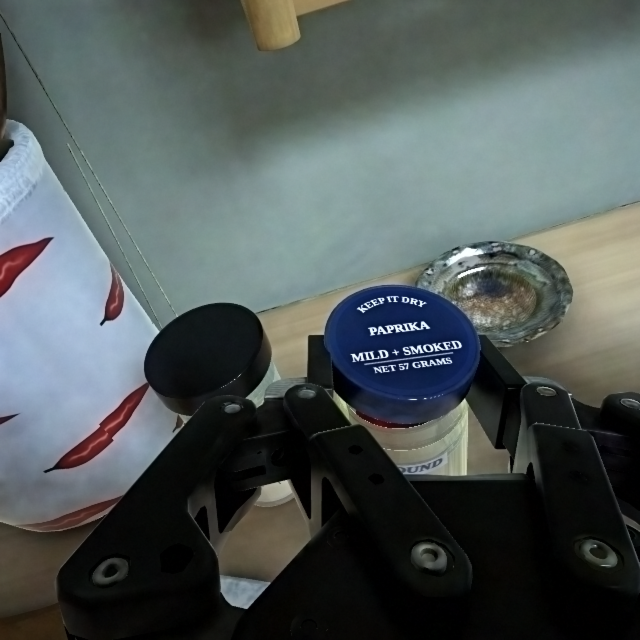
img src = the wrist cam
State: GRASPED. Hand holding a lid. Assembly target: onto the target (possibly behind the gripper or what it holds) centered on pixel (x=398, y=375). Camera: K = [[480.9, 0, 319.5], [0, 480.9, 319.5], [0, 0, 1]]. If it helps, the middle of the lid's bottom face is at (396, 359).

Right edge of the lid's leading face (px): (470, 360)
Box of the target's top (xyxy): [335, 327, 466, 433]
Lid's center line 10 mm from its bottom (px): (400, 340)
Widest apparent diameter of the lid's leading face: 152 px
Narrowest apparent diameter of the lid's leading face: 114 px
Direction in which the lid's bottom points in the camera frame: [-0.01, 0.69, 0.72]
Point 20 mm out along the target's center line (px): (393, 338)
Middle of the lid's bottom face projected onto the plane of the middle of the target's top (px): (398, 373)
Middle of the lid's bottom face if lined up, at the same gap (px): (396, 362)
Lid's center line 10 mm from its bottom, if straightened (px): (394, 341)
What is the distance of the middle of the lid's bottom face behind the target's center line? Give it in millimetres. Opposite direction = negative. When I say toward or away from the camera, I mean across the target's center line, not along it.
0.9
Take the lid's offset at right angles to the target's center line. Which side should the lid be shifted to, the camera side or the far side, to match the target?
The camera side, 0.9 mm.
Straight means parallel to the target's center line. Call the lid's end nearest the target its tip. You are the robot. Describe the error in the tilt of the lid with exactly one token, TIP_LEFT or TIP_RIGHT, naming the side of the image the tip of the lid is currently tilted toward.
TIP_LEFT
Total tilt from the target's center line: 12°
